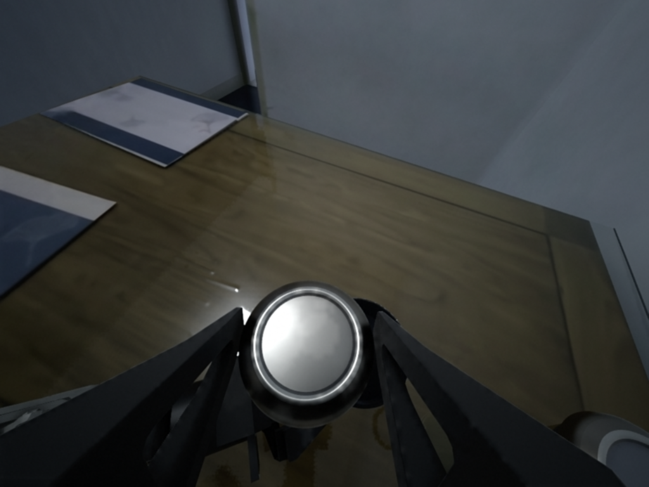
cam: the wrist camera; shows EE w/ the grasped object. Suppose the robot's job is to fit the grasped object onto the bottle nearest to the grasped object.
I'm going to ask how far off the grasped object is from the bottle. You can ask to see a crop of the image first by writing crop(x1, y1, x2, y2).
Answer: crop(150, 127, 510, 487)
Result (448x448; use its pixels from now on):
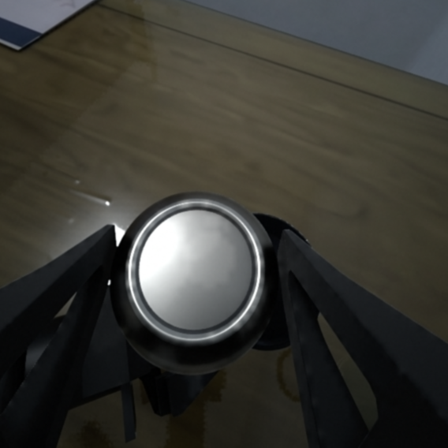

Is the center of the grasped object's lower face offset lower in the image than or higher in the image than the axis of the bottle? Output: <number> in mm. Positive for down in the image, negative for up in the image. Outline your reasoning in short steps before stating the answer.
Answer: Leading end at (196, 270), bottle at (261, 272)
Gap along the axis ≈ 20.1 mm
Pushed straight on, it lands at (195, 279)
Its miss has a component of 8.2 px down in the image
Scale that way ≈ 2.35 px/mm
Offset = 8.2 / 2.35 = 3.5 mm
=> 3.5

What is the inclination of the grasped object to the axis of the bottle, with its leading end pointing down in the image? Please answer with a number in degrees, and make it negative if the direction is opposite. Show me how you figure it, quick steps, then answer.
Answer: Leading end at (196, 270)
10 mm back along its center line: (196, 264)
If it were straight, that would be at (196, 264)
The difference has a component of 0.2 px up in the image
At about 2.9 px/mm, that's 0.2 / 2.9 = 0.1 mm
Its tail end leans asin(0.1 / 10) = 1° that way, so its leading end points down in the image
=> 1

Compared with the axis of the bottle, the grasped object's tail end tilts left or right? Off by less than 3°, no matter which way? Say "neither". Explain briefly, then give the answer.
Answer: Leading end at (196, 270)
10 mm back along its center line: (196, 264)
If it were straight, that would be at (196, 264)
The difference has a component of 0.2 px left
At about 2.73 px/mm, that's 0.2 / 2.73 = 0.1 mm
Its tail end leans asin(0.1 / 10) = 1° that way, so its leading end points right
=> neither

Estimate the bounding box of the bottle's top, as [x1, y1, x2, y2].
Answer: [198, 212, 324, 350]

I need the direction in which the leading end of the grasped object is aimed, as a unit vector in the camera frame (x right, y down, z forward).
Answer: [-0.06, 0.59, 0.81]

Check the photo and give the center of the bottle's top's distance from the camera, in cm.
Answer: 14.5 cm

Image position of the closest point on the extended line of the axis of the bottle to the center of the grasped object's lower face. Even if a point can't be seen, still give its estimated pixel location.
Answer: (271, 262)
